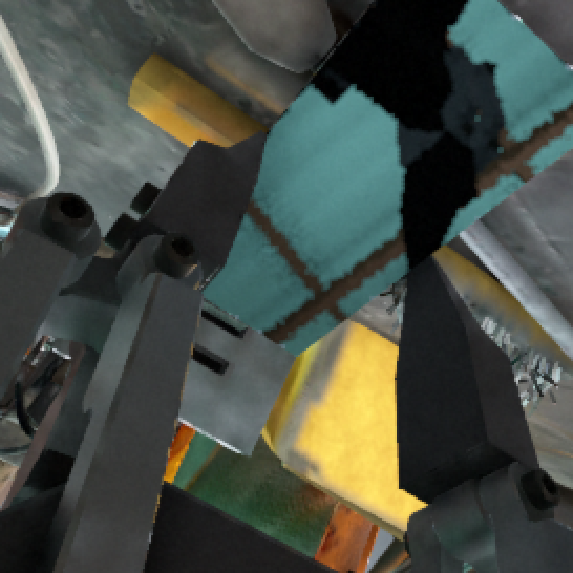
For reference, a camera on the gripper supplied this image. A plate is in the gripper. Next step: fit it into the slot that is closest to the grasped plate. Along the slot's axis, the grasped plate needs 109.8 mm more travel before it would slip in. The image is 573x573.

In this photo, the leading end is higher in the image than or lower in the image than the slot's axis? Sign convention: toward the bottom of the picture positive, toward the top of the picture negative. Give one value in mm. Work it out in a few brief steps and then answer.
Leading end at (231, 311), slot at (178, 341)
Gap along the axis ≈ 109.8 mm
Pushed straight in, it lands at (181, 346)
Its miss has a component of 4.8 px toward the bottom of the picture
Scale that way ≈ 2.06 px/mm
Offset = 4.8 / 2.06 = 2.3 mm
Final answer: 2.3
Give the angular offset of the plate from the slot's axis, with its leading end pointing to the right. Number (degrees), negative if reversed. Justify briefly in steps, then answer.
Leading end at (231, 311)
50 mm back along its center line: (332, 214)
If it were straight, that would be at (282, 275)
The difference has a component of 60.7 px to the right
At about 3.94 px/mm, that's 60.7 / 3.94 = 15.4 mm
Its back end leans asin(15.4 / 50) = 18° that way, so its leading end points to the left
Final answer: -18
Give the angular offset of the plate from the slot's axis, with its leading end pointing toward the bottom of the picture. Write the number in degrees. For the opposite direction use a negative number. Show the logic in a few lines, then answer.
Leading end at (231, 311)
50 mm back along its center line: (332, 214)
If it were straight, that would be at (282, 275)
The difference has a component of 74.7 px toward the top of the picture
At about 4.03 px/mm, that's 74.7 / 4.03 = 18.5 mm
Its back end leans asin(18.5 / 50) = 22° that way, so its leading end points toward the bottom of the picture
Final answer: 22
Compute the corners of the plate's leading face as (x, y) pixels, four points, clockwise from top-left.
(163, 263), (297, 349), (295, 356), (159, 269)
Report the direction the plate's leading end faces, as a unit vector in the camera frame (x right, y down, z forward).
[-0.57, 0.59, 0.57]
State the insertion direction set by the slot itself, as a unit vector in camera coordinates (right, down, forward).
[-0.32, 0.31, 0.90]
